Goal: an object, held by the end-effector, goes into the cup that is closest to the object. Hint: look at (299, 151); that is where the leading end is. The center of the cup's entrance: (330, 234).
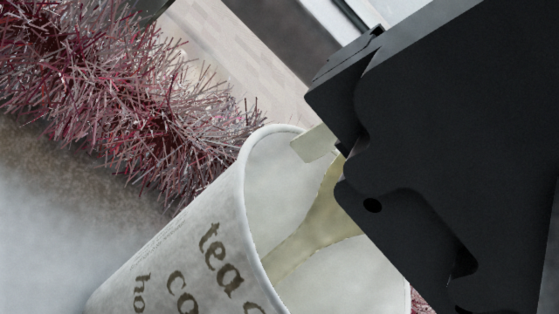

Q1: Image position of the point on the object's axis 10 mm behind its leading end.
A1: (319, 140)
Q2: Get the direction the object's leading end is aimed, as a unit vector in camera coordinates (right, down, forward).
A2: [-0.64, 0.36, 0.68]
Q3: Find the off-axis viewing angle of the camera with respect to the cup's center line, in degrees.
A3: 58
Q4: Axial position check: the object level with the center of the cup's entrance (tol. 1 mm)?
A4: no
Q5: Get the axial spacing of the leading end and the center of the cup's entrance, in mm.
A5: 9.4
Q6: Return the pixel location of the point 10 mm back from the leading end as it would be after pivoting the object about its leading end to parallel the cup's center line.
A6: (321, 136)
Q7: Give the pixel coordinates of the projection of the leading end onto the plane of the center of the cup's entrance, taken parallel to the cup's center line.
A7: (279, 165)
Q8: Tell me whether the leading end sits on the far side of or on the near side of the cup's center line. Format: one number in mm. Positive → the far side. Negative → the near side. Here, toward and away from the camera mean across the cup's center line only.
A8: -4.6
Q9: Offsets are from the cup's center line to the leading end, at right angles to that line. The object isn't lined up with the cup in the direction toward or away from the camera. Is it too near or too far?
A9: Too near
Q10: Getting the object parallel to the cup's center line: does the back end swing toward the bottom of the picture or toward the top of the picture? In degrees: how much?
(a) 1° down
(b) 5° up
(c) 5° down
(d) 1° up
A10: b
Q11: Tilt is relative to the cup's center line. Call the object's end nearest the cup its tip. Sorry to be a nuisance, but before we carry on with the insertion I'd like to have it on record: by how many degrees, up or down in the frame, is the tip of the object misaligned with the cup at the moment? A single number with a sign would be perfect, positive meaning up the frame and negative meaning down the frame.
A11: +5°
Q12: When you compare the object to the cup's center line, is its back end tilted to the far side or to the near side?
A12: near side
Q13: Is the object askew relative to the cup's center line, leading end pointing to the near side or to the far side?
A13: far side
